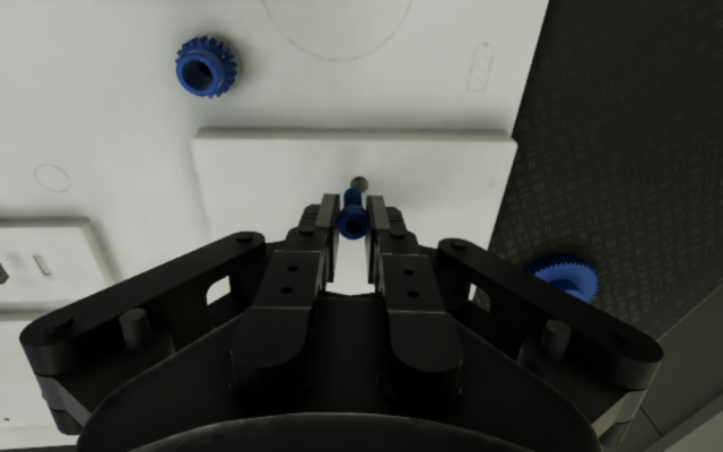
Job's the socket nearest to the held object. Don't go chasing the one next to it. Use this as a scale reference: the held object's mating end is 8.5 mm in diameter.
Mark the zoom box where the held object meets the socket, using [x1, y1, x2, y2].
[310, 160, 430, 280]
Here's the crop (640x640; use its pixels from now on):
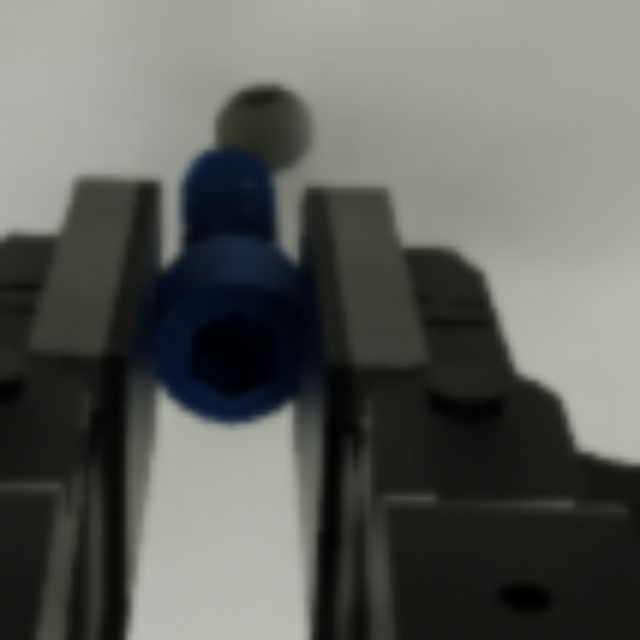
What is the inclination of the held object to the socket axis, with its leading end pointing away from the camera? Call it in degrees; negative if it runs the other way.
3
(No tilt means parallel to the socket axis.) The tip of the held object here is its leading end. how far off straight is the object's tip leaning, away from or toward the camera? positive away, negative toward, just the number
+3°
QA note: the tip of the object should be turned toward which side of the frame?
Left
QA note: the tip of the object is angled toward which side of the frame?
Right
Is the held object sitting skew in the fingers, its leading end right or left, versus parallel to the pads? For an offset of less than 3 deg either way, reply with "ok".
ok
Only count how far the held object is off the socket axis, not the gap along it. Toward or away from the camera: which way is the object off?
Away from the camera
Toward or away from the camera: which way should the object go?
Toward the camera
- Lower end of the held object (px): (227, 185)
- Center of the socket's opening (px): (264, 131)
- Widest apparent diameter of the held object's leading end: 93 px
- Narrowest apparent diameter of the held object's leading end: 83 px
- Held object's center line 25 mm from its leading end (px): (231, 330)
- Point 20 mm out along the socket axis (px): (285, 244)
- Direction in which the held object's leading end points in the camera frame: [-0.03, -0.52, 0.85]
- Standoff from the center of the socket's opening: 7 mm
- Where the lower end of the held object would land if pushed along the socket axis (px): (222, 148)
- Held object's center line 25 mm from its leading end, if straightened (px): (249, 341)
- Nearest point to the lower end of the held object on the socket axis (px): (271, 168)
